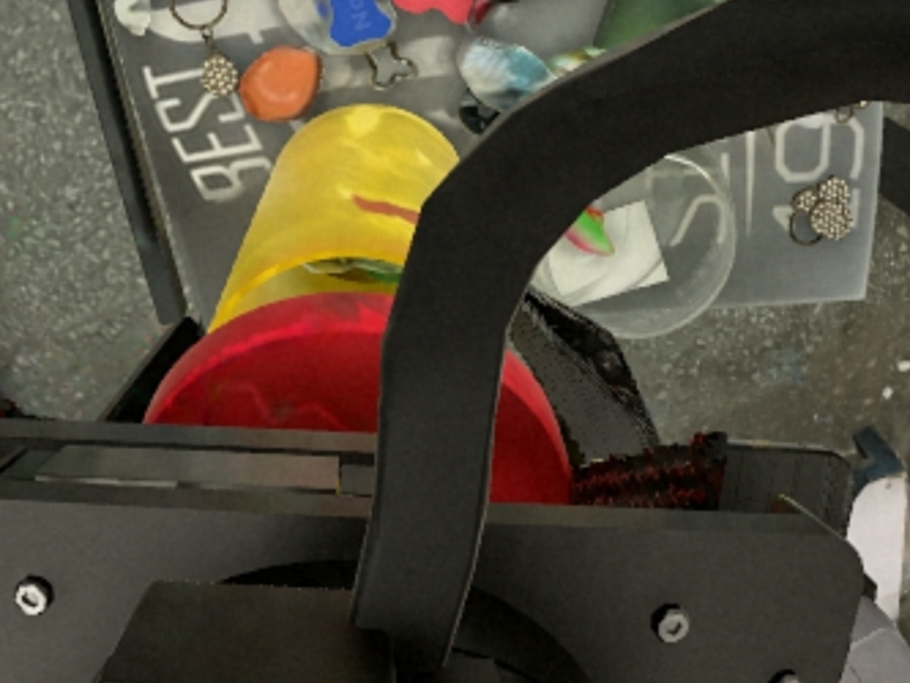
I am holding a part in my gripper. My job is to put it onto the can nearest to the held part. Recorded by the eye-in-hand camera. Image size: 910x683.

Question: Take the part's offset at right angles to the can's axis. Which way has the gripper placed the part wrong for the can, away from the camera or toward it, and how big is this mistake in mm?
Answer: Toward the camera, 13.3 mm.

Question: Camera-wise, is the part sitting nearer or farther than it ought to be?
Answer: nearer

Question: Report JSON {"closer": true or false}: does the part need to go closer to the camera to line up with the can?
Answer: {"closer": false}
